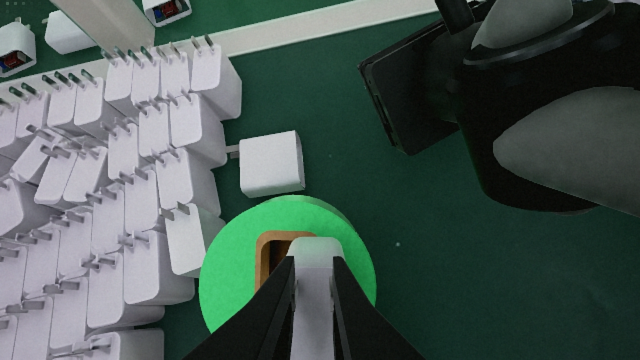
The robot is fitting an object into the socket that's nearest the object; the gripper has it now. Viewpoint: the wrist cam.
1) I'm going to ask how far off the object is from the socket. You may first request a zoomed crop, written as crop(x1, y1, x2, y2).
crop(220, 120, 460, 360)
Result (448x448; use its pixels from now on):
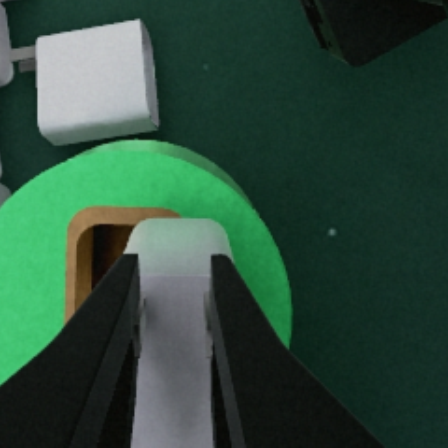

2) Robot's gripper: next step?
Shift the object 14.4 mm left and 7.7 mm to the far side. Then push it straight in.

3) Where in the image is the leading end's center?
(178, 308)

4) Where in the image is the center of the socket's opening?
(125, 316)

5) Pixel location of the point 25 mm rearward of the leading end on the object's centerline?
(177, 346)

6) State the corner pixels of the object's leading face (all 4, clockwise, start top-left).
(130, 217), (228, 218), (226, 398), (129, 397)

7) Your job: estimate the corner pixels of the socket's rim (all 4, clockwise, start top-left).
(76, 223), (180, 226), (174, 409), (71, 406)

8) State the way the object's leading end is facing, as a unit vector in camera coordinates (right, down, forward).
[0.00, -0.04, 1.00]

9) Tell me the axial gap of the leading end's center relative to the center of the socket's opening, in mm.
8.7 mm

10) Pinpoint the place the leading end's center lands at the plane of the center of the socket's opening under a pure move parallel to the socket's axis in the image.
(179, 298)

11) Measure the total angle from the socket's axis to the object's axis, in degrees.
1.6 degrees
